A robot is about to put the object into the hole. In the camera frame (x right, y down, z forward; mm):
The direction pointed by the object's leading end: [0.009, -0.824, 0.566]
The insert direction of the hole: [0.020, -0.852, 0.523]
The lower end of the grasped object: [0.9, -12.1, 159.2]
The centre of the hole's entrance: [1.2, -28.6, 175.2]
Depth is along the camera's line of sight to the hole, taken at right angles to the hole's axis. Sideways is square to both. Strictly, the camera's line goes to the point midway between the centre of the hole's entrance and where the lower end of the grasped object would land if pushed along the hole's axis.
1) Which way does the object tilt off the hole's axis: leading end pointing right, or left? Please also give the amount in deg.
0.6 degrees left
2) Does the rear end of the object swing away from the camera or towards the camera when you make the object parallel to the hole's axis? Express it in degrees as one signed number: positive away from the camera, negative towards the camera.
2.9
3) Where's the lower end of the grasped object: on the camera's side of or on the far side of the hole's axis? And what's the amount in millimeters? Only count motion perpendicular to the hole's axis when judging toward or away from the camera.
5.0 mm to the camera's side
